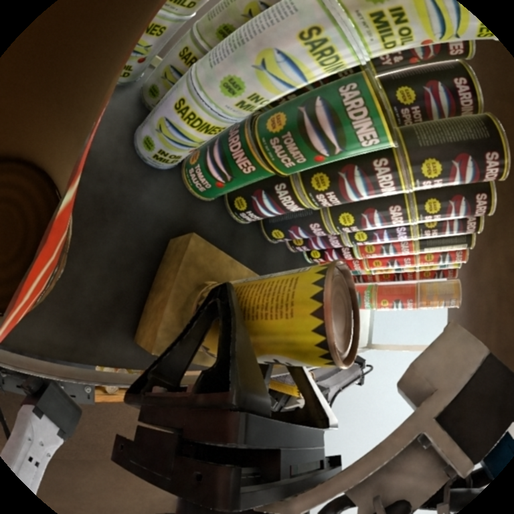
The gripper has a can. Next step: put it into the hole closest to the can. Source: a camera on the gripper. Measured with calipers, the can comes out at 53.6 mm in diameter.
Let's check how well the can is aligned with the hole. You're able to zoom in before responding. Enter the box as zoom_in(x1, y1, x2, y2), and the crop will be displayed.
zoom_in(110, 180, 430, 500)
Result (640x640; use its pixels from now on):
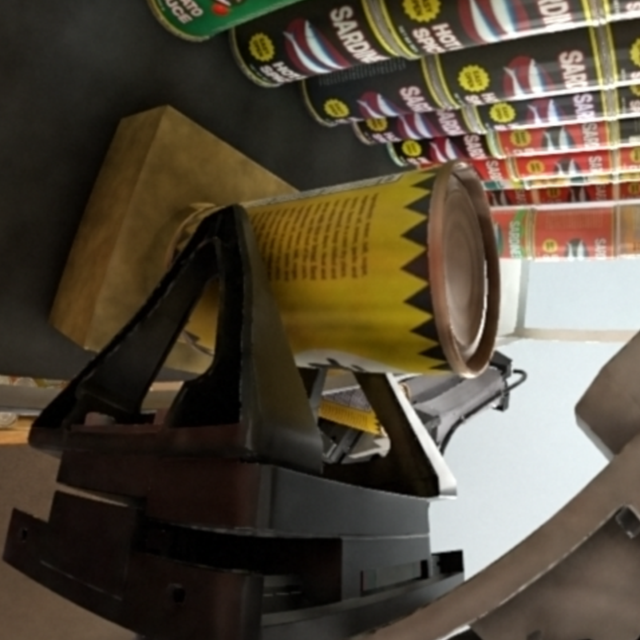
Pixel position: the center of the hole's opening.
(203, 274)
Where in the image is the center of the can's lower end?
(224, 281)
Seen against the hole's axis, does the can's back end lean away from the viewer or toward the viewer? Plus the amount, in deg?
Away, 1°
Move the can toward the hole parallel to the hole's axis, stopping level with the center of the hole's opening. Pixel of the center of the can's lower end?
(197, 276)
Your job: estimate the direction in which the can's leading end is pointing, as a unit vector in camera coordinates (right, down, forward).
[-0.79, 0.20, 0.58]
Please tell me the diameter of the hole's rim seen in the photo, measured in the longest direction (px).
141 px
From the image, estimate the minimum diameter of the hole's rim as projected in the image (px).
112 px
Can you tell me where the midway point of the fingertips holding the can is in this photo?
(287, 266)
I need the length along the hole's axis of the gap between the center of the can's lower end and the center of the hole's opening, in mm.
15.8 mm
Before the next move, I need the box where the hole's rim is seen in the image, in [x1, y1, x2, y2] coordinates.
[141, 203, 254, 343]
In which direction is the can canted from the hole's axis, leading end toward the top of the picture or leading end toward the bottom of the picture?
Down
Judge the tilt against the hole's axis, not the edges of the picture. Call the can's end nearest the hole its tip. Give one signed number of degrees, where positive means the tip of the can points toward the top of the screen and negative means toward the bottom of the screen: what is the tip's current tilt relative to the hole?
-8
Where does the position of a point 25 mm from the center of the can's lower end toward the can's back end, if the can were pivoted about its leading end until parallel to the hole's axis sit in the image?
(277, 290)
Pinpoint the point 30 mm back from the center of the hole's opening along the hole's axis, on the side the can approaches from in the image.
(259, 284)
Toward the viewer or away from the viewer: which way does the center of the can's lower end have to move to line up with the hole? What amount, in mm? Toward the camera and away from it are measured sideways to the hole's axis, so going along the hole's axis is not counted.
Away, 2.7 mm
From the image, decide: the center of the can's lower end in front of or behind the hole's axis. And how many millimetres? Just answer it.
In front, 2.7 mm
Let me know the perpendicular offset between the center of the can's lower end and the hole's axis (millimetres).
2.9 mm
